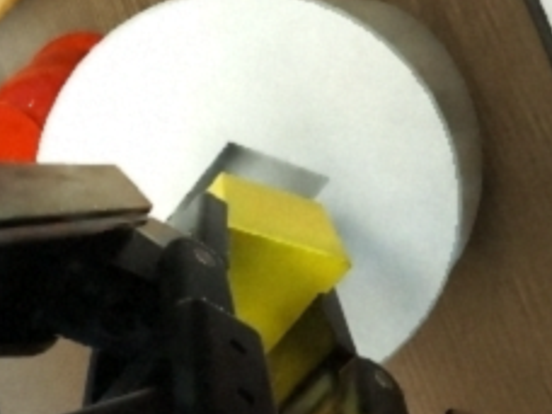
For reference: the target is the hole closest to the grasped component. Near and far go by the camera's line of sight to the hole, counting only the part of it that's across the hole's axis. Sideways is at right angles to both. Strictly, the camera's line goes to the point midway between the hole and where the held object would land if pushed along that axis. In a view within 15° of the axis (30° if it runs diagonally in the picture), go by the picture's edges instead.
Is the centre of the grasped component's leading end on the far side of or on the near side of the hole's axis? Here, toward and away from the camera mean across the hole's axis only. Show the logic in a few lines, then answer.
Leading end at (226, 243), hole at (234, 214)
Gap along the axis ≈ 16.1 mm
Pushed straight in, it lands at (234, 228)
Its miss has a component of 13.0 px to the far side
Scale that way ≈ 3.32 px/mm
Offset = 13.0 / 3.32 = 3.9 mm
Final answer: Far side

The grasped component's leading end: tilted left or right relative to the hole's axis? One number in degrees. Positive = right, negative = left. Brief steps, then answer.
Leading end at (226, 243)
20 mm back along its center line: (228, 275)
If it were straight, that would be at (214, 265)
The difference has a component of 16.9 px right
At about 4.16 px/mm, that's 16.9 / 4.16 = 4.1 mm
Its tail end leans asin(4.1 / 20) = 12° that way, so its leading end points left
Final answer: -12

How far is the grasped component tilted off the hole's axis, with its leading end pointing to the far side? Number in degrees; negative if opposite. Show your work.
Leading end at (226, 243)
20 mm back along its center line: (228, 275)
If it were straight, that would be at (214, 265)
The difference has a component of 2.9 px to the far side
At about 3.91 px/mm, that's 2.9 / 3.91 = 0.7 mm
Its tail end leans asin(0.7 / 20) = 2° that way, so its leading end points to the near side
Final answer: -2

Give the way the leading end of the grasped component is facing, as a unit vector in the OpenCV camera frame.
[0.03, -0.37, 0.93]

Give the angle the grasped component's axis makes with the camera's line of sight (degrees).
23 degrees

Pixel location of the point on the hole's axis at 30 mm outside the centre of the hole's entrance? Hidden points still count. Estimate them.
(219, 241)
